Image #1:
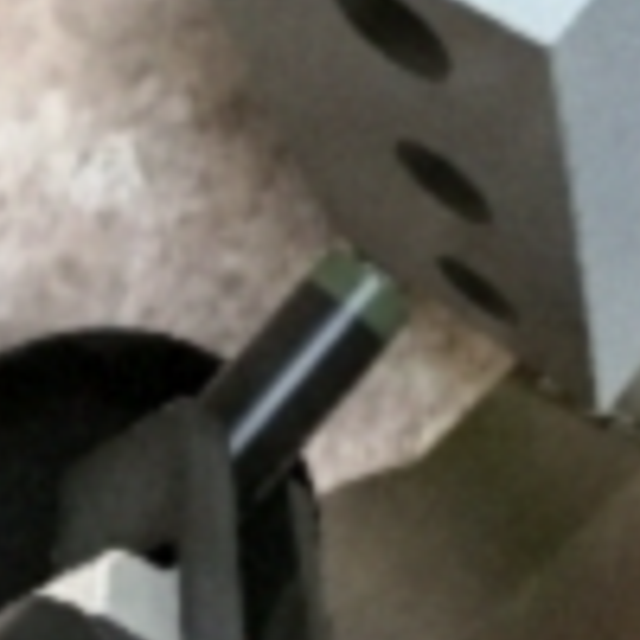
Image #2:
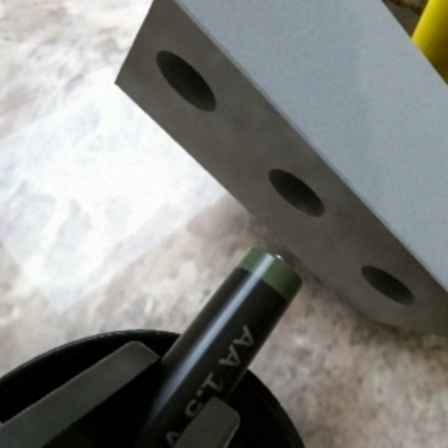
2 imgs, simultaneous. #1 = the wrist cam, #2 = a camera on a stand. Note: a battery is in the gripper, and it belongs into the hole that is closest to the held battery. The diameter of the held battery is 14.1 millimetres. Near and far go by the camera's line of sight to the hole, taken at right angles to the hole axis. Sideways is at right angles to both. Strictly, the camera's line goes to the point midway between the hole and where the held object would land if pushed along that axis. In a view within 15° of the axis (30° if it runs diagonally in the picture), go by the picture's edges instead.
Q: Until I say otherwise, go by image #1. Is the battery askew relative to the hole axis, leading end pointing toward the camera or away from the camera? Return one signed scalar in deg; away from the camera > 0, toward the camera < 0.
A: -2

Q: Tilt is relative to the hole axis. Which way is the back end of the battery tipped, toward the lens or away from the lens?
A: Away from the lens

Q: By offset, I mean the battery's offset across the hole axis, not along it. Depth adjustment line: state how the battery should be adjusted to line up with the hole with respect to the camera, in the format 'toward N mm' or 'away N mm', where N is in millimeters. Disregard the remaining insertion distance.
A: toward 8.2 mm
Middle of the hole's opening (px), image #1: (443, 182)
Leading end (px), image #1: (376, 273)
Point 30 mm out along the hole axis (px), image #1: (285, 370)
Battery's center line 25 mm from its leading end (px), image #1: (249, 426)
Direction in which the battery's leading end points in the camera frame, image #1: [0.64, -0.77, 0.03]
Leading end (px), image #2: (280, 260)
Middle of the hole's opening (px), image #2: (296, 193)
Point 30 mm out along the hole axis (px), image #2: (199, 311)
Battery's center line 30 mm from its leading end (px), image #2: (181, 397)
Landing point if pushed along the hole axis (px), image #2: (313, 217)
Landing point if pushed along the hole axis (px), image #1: (436, 201)

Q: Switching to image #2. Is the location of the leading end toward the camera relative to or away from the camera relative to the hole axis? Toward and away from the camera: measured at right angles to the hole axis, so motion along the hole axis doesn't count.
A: Away

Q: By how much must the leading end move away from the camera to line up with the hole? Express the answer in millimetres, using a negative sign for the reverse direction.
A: -5.1

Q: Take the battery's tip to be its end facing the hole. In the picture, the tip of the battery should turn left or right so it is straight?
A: right

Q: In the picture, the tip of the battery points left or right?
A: left

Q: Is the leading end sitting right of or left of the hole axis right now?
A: Right

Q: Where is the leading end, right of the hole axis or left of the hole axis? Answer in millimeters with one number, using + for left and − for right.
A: -6.4
